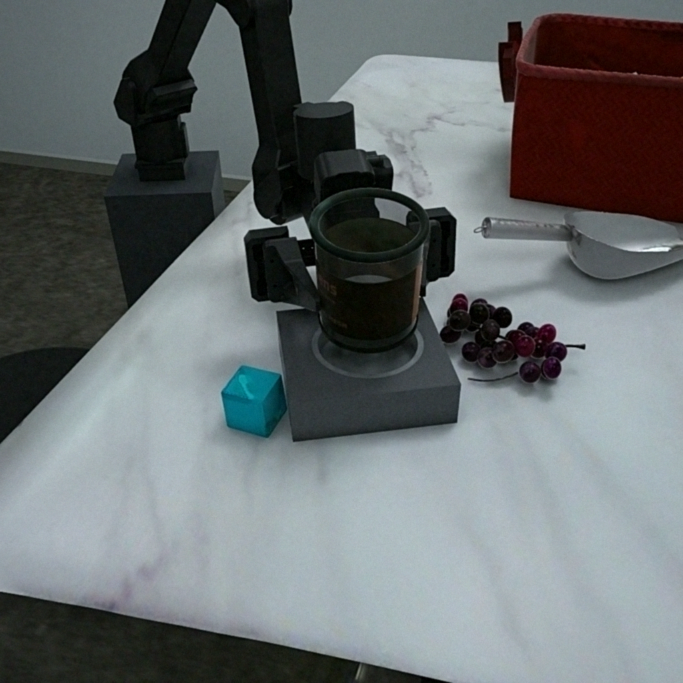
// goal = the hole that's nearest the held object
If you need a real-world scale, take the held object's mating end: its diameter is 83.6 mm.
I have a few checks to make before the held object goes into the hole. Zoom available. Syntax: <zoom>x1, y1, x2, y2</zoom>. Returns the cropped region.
<zoom>250, 170, 500, 420</zoom>
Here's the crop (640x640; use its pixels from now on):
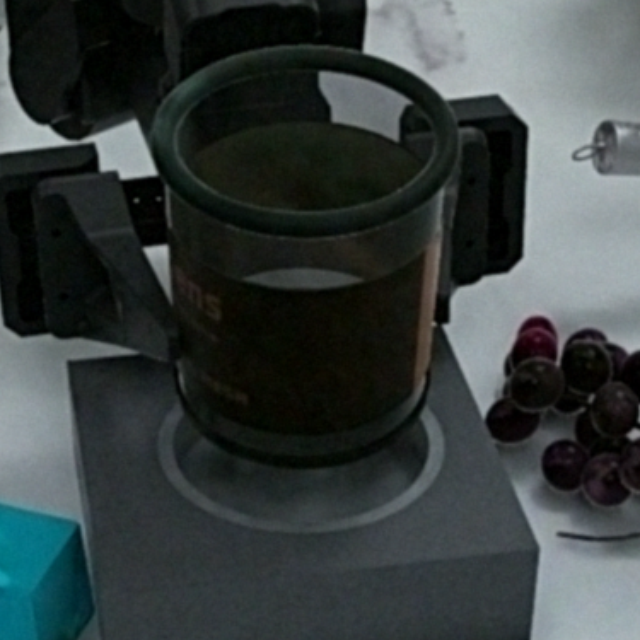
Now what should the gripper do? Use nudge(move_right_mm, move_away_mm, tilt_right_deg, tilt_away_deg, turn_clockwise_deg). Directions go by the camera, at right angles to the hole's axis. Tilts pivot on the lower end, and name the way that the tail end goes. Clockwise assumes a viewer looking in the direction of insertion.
nudge(-0.2, 0.4, 0, 8, 0)
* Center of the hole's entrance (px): (300, 441)
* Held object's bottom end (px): (301, 380)
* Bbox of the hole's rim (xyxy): [173, 369, 429, 522]
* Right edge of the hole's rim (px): (429, 442)
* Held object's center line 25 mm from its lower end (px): (302, 322)
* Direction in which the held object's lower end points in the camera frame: [0.02, 0.72, 0.70]
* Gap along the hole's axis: 25.4 mm
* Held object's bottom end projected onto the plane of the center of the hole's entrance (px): (301, 442)
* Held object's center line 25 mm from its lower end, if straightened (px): (302, 316)
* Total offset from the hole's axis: 0.5 mm
